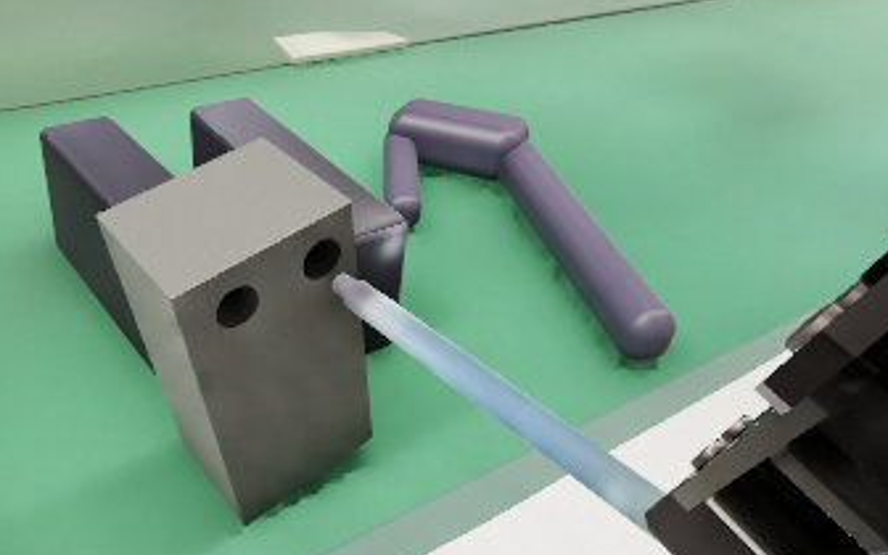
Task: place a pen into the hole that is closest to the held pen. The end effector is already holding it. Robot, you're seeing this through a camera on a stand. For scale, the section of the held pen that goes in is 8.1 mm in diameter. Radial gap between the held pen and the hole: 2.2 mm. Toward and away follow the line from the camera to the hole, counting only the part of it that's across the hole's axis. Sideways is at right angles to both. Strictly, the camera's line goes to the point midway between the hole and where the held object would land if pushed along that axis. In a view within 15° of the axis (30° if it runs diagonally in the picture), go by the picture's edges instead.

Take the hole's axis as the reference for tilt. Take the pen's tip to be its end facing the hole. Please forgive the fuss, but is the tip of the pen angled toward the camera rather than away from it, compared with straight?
No
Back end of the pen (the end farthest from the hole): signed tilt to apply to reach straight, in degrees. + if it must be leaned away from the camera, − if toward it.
5°
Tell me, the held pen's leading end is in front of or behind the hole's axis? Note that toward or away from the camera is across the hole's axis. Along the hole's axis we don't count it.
Behind
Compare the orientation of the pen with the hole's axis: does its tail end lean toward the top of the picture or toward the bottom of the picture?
Up
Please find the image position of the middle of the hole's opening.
[322, 259]
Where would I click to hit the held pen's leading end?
[340, 283]
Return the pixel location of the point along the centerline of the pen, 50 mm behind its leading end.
[475, 381]
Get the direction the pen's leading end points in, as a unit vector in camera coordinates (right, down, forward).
[-0.59, -0.42, 0.69]
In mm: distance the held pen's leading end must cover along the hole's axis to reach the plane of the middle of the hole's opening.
4.4 mm
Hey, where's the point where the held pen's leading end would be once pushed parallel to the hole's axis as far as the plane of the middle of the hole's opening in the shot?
[330, 274]
